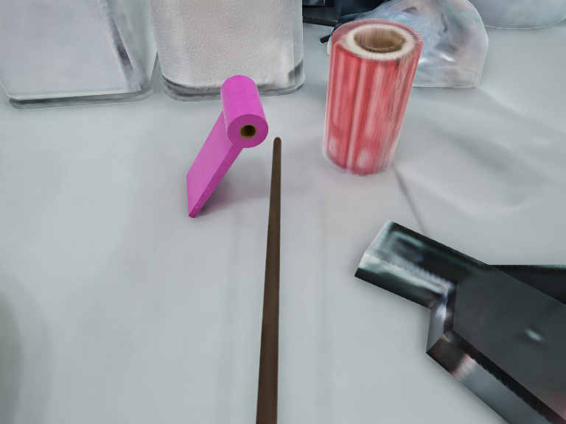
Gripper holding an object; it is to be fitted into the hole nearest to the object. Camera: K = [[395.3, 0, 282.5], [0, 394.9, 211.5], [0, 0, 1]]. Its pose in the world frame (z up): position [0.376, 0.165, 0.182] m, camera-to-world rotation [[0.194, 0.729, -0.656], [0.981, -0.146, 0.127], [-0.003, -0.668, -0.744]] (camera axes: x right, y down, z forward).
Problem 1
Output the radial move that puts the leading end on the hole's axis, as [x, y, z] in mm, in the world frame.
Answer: [0.0, -13.9, 0.5]

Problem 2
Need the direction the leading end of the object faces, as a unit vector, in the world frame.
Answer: [-0.97, 0.21, 0.09]

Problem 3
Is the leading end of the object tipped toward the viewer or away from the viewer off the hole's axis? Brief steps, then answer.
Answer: If it were straight, the object would be seen about 39° from end-on
It's seen about 43° from end-on
Its rear end leans 43 - 39 = 4° away from the viewer, so its leading end points toward the viewer
=> toward

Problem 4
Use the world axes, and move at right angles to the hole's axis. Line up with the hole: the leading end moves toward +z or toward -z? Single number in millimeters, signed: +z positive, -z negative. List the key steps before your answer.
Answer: Move to the right ≈ -13.6 mm, along [0.00, 0.99, 0.17]
Move away from the viewer ≈ -2.8 mm, along [0.00, 0.17, -0.99]
z: -13.6 × 0.17 + -2.8 × -0.99 = 0.5 mm
=> 0.5

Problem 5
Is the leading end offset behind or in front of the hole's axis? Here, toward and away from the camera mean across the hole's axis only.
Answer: behind

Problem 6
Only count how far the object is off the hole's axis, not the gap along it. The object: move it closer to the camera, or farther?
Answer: Closer

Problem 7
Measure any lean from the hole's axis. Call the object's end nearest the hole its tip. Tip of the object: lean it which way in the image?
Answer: Left

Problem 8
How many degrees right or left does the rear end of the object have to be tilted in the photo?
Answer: 13° right.

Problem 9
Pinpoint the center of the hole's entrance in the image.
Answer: (248, 131)

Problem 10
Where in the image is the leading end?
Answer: (277, 138)

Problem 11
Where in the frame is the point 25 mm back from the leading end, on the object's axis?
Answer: (276, 175)

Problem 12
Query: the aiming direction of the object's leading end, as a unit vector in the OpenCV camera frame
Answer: [0.02, -0.80, 0.60]

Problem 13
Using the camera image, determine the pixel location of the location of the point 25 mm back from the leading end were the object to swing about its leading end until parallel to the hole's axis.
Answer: (287, 171)

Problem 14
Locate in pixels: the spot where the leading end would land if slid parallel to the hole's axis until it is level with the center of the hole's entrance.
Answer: (274, 129)
